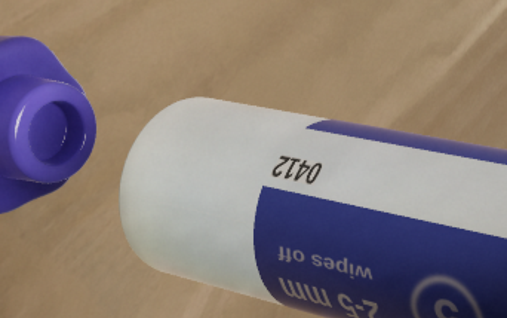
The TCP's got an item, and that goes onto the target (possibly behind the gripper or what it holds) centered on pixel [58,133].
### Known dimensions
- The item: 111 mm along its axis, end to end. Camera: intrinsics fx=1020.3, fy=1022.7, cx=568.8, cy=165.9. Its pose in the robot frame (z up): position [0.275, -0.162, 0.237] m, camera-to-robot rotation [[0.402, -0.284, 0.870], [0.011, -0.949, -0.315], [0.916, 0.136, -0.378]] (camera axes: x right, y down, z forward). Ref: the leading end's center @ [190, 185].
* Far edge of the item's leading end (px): [251, 195]
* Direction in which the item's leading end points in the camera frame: [-0.89, -0.16, 0.42]
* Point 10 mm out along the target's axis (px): [129, 145]
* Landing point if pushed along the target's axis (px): [52, 159]
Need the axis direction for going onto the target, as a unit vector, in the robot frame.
[0.00, 0.00, -1.00]
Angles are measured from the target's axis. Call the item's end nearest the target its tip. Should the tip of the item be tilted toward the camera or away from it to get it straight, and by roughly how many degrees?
Toward the camera, 2°
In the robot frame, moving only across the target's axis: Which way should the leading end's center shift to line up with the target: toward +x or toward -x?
+x
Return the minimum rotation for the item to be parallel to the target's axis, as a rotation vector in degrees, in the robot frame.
[0, 3, 0]
